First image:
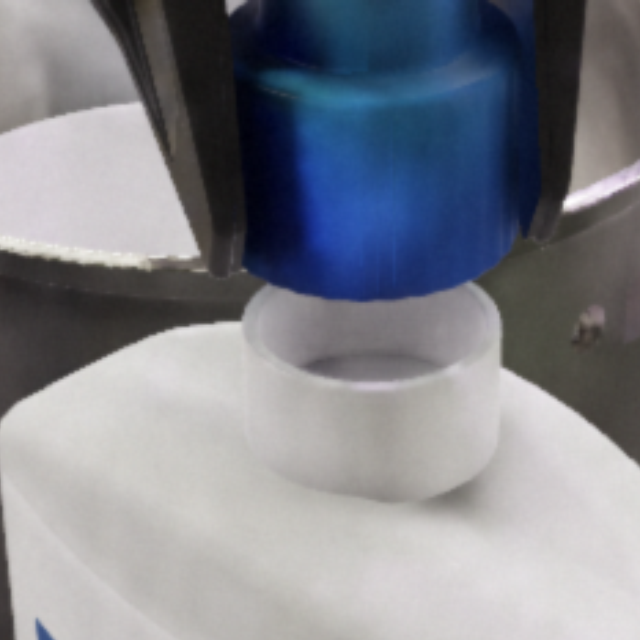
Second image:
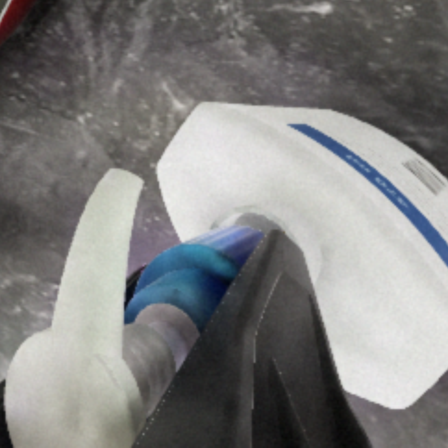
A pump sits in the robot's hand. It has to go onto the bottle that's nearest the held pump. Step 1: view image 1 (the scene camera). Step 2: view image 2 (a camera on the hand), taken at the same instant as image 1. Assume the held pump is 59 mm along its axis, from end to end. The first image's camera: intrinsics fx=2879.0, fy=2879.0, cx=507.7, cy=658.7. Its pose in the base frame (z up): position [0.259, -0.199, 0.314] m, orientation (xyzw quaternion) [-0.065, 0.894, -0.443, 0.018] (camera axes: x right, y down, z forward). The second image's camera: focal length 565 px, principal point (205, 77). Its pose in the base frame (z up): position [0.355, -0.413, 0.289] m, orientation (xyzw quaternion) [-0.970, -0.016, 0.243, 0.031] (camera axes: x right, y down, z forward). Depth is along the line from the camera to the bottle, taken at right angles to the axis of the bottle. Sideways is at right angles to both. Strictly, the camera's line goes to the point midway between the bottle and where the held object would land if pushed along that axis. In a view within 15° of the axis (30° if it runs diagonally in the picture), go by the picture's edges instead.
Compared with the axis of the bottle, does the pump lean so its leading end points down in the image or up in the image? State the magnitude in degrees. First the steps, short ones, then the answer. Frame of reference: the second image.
Leading end at (240, 292)
50 mm back along its center line: (99, 387)
If it were straight, that would be at (98, 384)
The difference has a component of 3.5 px down in the image
At about 7.4 px/mm, that's 3.5 / 7.4 = 0.5 mm
Its rear end leans asin(0.5 / 50) = 1° that way, so its leading end points up in the image
Answer: Up, 1°
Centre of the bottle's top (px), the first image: (371, 319)
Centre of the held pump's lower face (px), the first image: (369, 231)
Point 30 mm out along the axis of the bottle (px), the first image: (370, 46)
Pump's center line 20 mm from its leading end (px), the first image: (367, 47)
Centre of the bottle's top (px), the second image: (250, 262)
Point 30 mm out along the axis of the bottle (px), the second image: (187, 297)
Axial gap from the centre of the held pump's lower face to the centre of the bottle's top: 7.4 mm
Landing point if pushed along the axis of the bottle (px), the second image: (253, 284)
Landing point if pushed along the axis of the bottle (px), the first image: (369, 294)
